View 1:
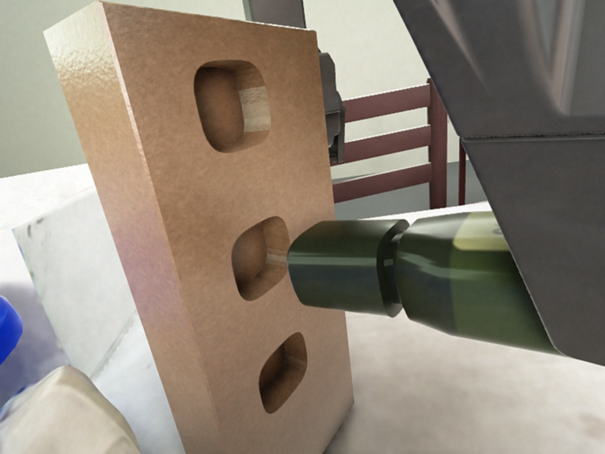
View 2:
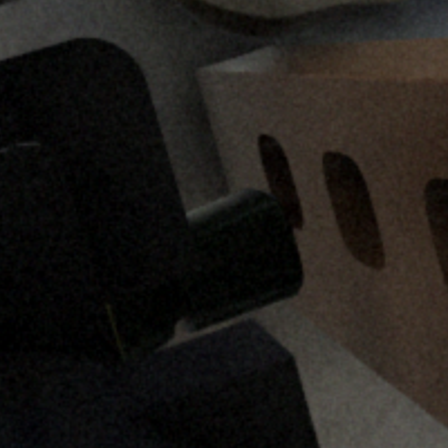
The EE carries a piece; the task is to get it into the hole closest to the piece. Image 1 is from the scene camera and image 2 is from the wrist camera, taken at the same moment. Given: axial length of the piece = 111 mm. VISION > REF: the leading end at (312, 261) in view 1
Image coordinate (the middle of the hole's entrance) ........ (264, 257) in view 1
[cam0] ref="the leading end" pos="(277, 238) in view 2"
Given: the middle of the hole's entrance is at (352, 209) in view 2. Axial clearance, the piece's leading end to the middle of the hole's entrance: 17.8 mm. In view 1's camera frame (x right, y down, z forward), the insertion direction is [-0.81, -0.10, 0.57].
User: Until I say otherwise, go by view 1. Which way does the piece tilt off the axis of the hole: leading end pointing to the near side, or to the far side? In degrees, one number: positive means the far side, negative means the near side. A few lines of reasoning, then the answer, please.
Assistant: If it were straight, the piece would be seen about 57° from end-on
It's seen about 53° from end-on
Its back end leans 57 - 53 = 4° to the near side, so its leading end points to the far side
Answer: 4
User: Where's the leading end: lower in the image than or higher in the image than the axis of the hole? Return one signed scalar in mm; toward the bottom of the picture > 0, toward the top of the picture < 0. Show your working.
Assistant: Leading end at (312, 261), hole at (264, 257)
Gap along the axis ≈ 17.8 mm
Pushed straight in, it lands at (263, 252)
Its miss has a component of 4.9 px toward the top of the picture
Scale that way ≈ 3.32 px/mm
Offset = 4.9 / 3.32 = 1.5 mm
Answer: -1.5
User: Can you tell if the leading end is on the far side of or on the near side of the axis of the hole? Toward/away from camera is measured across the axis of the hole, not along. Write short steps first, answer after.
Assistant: View 1: leading end at (312, 261), hole at (264, 257)
View 2: leading end at (277, 238), hole at (352, 209)
Let g be the gap along the axis, d the offset away from view 1's camera, and s the offset downward in view 1
s ≈ -1.5 mm
In view 1 it looks 12.9 mm out along the axis: 0.76 g + 0.65 d + 0.01 s = 12.9
In view 2 it looks 0.4 mm across the axis (down is positive): 0.66 d - 0.75 s = 0.4
Solving: g = 17.9 mm, d = -1.1 mm
Answer: Near side
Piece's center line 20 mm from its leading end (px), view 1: (379, 265)
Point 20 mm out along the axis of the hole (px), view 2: (265, 241)
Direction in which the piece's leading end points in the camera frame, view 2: [0.91, -0.31, 0.26]
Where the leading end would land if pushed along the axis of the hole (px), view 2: (355, 210)
